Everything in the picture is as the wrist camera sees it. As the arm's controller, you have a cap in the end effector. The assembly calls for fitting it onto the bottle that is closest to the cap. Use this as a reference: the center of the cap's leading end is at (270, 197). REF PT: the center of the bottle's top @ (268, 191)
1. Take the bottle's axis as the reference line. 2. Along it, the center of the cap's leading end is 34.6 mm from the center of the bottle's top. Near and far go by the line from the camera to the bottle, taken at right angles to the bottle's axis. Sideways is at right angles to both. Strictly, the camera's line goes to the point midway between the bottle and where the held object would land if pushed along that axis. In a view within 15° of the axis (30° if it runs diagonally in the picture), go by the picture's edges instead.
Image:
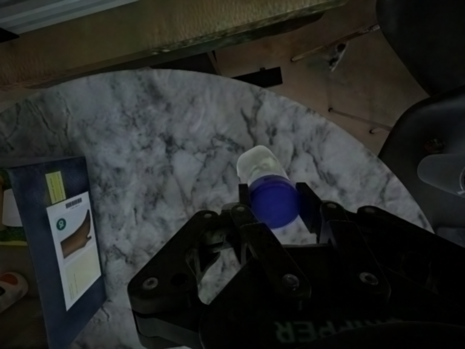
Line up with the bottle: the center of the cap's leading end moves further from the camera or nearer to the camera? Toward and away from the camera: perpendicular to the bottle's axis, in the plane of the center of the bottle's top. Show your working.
Leading end at (270, 197), bottle at (268, 191)
Gap along the axis ≈ 34.6 mm
Pushed straight on, it lands at (266, 186)
Its miss has a component of 5.7 px nearer to the camera
Scale that way ≈ 1.02 px/mm
Offset = 5.7 / 1.02 = 5.6 mm
=> further

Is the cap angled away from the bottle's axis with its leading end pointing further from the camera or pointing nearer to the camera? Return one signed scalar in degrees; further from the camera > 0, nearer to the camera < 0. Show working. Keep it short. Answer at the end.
Leading end at (270, 197)
10 mm back along its center line: (272, 203)
If it were straight, that would be at (271, 201)
The difference has a component of 2.4 px further from the camera
At about 1.29 px/mm, that's 2.4 / 1.29 = 1.9 mm
Its back end leans asin(1.9 / 10) = 11° that way, so its leading end points nearer to the camera
=> -11

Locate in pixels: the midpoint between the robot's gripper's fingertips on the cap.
(270, 193)

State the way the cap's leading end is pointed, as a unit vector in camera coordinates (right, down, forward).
[-0.01, -0.37, 0.93]
